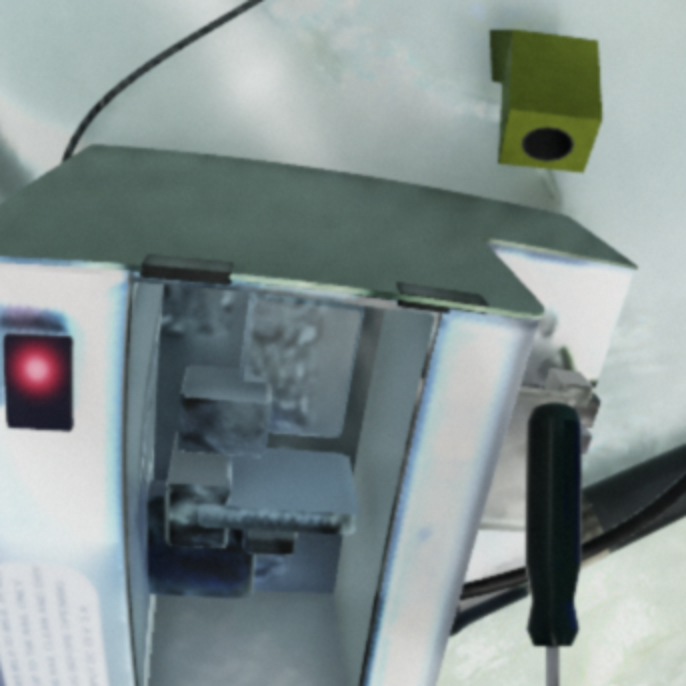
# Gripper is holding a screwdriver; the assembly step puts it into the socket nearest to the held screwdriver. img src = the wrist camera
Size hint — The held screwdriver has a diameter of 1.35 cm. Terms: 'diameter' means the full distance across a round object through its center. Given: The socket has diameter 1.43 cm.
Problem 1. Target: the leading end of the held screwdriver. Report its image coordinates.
[553, 404]
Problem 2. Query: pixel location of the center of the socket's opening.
[547, 144]
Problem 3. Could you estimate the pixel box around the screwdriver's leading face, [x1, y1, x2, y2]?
[530, 399, 577, 409]
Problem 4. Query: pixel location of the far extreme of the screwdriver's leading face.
[553, 409]
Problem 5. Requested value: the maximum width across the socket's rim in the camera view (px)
47 px
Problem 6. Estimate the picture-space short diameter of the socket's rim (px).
31 px
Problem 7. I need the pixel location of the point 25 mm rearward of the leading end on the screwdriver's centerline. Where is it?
[553, 503]
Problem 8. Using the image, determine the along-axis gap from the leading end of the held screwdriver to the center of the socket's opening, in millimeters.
87.0 mm
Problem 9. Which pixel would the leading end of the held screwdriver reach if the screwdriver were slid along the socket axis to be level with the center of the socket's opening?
[553, 145]
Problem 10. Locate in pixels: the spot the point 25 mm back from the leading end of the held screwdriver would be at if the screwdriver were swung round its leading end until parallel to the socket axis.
[554, 500]
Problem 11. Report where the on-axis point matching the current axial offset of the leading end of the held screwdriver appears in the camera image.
[547, 404]
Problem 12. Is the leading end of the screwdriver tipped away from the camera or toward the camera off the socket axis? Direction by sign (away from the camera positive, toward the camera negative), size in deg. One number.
-10
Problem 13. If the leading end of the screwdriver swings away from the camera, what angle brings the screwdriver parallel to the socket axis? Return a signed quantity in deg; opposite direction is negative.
10
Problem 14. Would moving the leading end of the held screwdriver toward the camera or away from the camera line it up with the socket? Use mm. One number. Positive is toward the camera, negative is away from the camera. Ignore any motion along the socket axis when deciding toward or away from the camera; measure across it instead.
0.2
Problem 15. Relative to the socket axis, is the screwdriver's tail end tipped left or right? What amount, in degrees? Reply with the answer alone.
0 deg
